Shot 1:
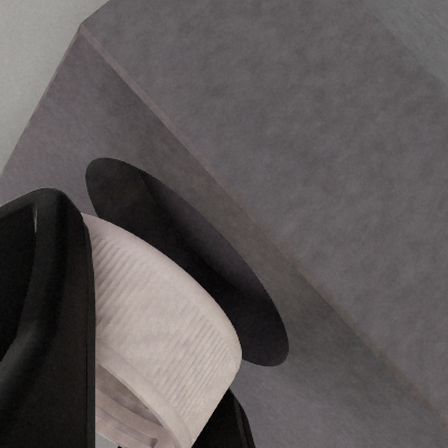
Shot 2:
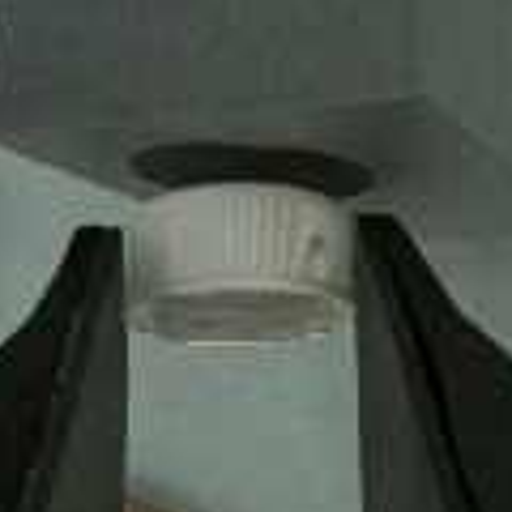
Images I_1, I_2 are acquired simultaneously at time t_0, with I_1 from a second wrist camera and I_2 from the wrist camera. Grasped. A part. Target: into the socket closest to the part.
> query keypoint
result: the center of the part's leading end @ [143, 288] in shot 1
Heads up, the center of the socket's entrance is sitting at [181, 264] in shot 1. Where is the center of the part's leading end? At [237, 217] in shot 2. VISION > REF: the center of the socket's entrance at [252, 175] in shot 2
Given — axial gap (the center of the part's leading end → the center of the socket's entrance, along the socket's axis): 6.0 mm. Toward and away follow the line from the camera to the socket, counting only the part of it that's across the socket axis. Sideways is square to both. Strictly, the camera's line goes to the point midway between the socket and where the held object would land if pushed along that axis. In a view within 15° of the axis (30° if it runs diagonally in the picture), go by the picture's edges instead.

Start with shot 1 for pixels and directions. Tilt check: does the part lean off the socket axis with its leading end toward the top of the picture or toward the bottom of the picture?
up

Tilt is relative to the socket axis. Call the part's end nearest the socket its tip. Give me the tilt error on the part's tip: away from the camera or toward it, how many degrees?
Away from the camera, 3.4°

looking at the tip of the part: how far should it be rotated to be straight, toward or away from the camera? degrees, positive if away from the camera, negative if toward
-3.4°
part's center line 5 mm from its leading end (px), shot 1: [119, 321]
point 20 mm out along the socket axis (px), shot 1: [64, 380]
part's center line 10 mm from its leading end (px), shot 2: [239, 289]
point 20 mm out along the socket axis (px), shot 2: [241, 322]
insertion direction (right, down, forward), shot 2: [0.07, -0.96, 0.27]
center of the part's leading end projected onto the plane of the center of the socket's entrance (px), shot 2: [241, 173]
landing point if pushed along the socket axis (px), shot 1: [177, 255]

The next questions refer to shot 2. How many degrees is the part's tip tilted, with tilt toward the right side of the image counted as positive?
-5.2°

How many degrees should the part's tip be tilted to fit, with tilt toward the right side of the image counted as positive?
5.2°

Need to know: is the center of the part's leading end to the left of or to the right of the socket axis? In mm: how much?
1.6 mm left

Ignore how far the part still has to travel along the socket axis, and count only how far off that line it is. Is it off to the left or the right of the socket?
left
